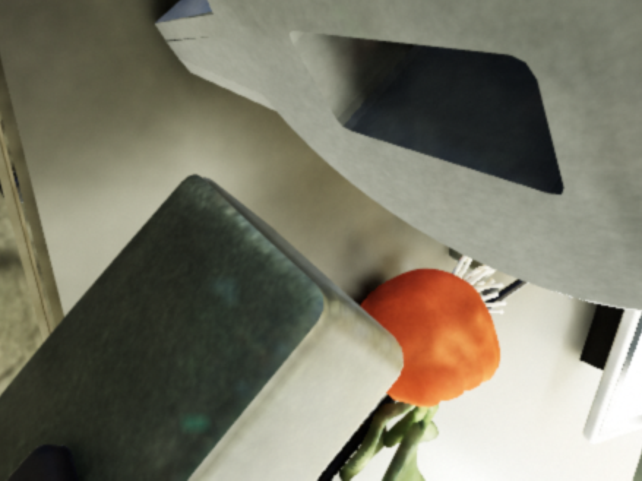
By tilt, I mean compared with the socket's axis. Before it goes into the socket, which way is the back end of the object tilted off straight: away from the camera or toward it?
The back end is tilted 10.5° away from the camera.

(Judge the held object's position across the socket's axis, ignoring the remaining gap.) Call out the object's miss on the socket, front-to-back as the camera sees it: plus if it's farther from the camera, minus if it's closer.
+10.9 mm
